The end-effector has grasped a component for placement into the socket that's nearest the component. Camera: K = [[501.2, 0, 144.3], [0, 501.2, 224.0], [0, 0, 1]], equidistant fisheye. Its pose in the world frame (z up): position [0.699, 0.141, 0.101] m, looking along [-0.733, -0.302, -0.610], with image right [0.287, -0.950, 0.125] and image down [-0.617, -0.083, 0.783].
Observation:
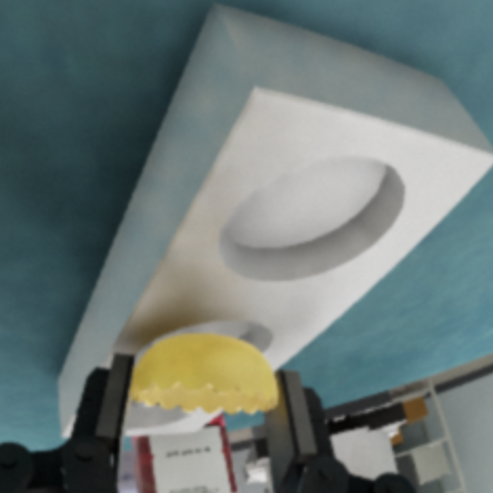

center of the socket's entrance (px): [205, 353]
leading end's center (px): [207, 343]
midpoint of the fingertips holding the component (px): [202, 392]
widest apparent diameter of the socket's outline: 140 px
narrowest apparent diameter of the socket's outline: 52 px
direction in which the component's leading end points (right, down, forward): [0.11, -0.87, 0.47]
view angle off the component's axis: 75 deg
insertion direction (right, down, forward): [-0.13, -0.78, 0.61]
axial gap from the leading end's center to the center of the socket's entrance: 3.5 mm
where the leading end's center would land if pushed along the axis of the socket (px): [205, 334]

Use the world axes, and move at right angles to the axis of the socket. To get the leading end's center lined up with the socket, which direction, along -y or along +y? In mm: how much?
6.3 mm -y

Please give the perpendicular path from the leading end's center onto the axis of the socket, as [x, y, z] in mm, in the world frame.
[-15.3, -6.3, 0.0]

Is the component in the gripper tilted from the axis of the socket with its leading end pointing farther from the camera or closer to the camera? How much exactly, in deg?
7 deg closer

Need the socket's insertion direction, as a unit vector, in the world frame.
[0.00, 0.00, -1.00]

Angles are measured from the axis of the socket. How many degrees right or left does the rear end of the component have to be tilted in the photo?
15° right.

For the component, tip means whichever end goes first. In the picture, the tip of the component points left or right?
right

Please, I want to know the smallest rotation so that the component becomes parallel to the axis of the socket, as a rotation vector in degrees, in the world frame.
[10, 13, 0]

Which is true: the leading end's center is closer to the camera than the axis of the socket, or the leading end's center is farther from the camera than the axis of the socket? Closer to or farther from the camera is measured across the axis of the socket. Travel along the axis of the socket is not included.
closer

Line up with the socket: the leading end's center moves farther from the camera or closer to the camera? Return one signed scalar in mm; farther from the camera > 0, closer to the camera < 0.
16.4
